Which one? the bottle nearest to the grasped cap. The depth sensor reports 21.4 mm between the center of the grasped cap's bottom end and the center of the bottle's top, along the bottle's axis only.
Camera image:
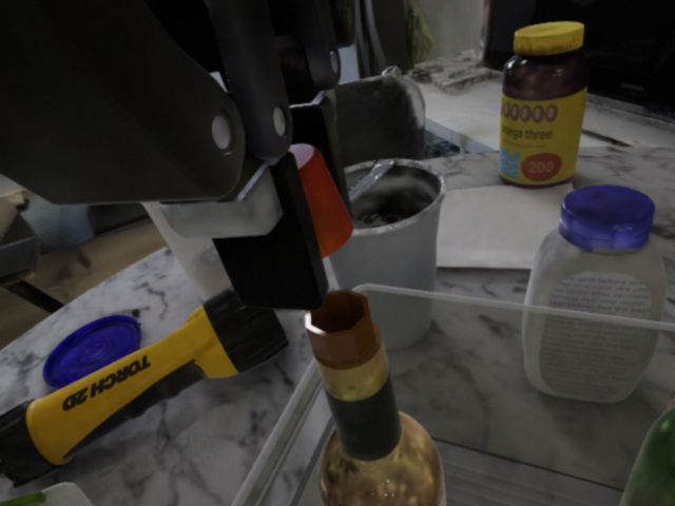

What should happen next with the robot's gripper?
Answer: Swing the grasped cap's top 6° to the right and 4° nearer to the camera, pivoting on its lower end. Shift the grasped cap 1.9 mm to the right and 5.6 mm nearer to the camera. Then slide it straight on.
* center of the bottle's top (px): (337, 311)
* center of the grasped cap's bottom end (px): (310, 239)
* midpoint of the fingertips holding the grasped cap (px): (301, 261)
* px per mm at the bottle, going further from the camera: 2.5
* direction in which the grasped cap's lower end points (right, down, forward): [0.30, 0.79, 0.53]
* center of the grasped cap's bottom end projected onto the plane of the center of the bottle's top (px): (327, 300)
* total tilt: 7°
